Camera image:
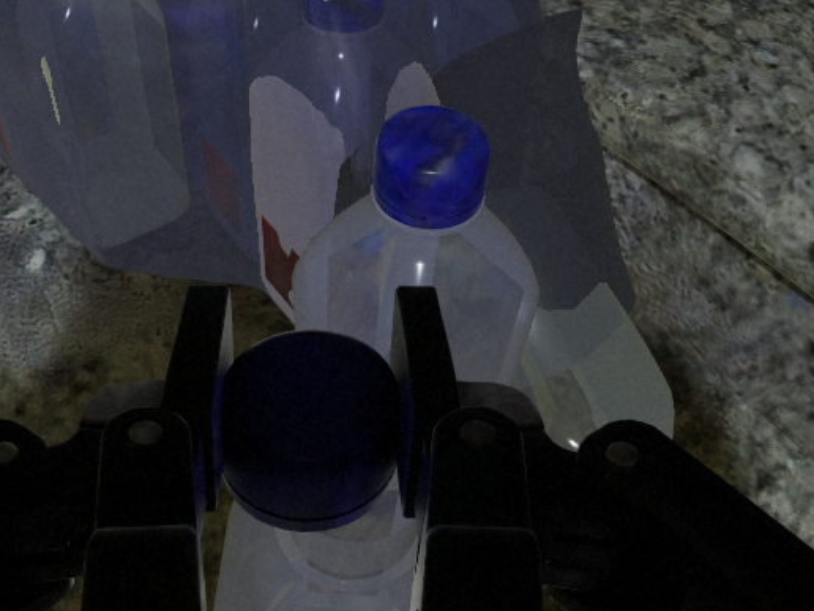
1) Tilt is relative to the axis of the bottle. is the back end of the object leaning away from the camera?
yes

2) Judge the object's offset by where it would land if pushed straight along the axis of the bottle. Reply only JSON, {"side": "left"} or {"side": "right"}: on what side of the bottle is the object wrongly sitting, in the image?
{"side": "left"}

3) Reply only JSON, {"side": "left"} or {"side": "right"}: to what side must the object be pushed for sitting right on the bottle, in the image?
{"side": "right"}
